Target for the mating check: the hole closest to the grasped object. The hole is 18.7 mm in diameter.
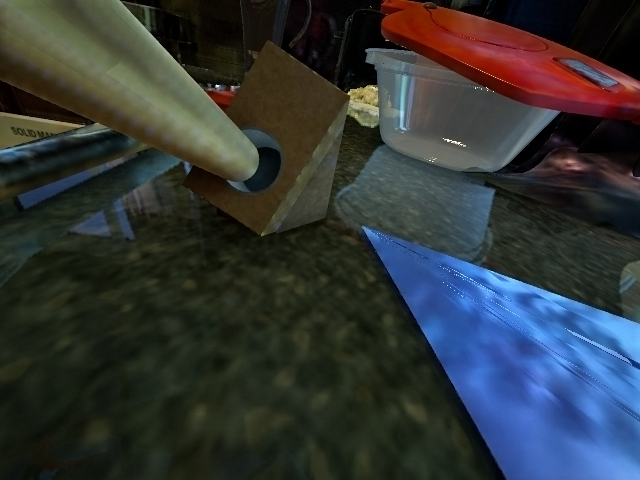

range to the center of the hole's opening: 8.5 cm
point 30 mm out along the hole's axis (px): (205, 128)
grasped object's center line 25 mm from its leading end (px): (196, 132)
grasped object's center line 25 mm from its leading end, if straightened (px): (197, 134)
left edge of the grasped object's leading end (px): (216, 160)
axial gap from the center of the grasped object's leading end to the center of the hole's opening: 1.8 mm
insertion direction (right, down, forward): [0.02, -0.10, 1.00]
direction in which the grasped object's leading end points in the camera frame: [0.02, -0.08, 1.00]
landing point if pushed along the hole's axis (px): (240, 161)
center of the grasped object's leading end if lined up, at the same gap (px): (248, 159)
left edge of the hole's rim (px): (219, 161)
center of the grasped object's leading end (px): (238, 160)
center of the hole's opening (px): (250, 161)
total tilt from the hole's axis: 1°
